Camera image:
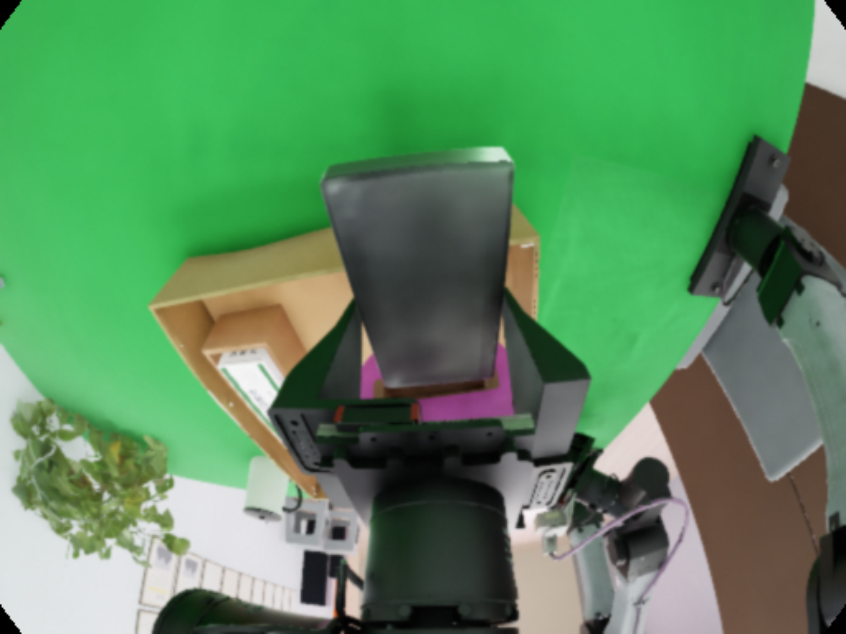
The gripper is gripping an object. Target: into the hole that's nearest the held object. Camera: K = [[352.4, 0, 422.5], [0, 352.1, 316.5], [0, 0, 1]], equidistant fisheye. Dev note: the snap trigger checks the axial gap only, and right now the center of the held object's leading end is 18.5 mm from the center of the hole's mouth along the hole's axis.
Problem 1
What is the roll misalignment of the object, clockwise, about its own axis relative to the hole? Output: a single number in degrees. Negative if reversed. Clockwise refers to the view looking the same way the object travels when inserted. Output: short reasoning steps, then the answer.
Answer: Across its leading end, its midline runs from (386, 379) to (491, 369)
Matched to the hole, that would run from (386, 379) to (490, 368)
So it's rolled about 1° clockwise
=> +1
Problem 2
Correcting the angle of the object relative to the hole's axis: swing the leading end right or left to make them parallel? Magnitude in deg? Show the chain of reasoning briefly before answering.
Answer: Leading end at (438, 374)
50 mm back along its center line: (434, 332)
If it were straight, that would be at (429, 326)
The difference has a component of 3.1 px right
At about 1.61 px/mm, that's 3.1 / 1.61 = 1.9 mm
Its tail end leans asin(1.9 / 50) = 2° that way, so its leading end points left
=> 2° right
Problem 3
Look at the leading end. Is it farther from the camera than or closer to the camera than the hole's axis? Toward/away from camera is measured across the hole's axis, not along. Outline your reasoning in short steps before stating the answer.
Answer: Leading end at (438, 374), hole at (435, 384)
Gap along the axis ≈ 18.5 mm
Pushed straight in, it lands at (441, 389)
Its miss has a component of 6.0 px closer to the camera
Scale that way ≈ 1.03 px/mm
Offset = 6.0 / 1.03 = 5.8 mm
=> closer
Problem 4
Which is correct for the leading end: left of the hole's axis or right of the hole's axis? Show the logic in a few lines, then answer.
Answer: Leading end at (438, 374), hole at (435, 384)
Gap along the axis ≈ 18.5 mm
Pushed straight in, it lands at (441, 389)
Its miss has a component of 5.2 px right
Scale that way ≈ 1.29 px/mm
Offset = 5.2 / 1.29 = 4.0 mm
=> right
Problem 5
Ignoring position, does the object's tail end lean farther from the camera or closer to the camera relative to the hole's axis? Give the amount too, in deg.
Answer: 7° closer
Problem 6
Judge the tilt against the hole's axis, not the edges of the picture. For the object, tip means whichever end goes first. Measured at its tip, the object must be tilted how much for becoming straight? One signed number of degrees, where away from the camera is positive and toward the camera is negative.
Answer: -7°
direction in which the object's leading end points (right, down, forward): [0.09, 0.65, 0.75]
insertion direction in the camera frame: [0.14, 0.73, 0.67]
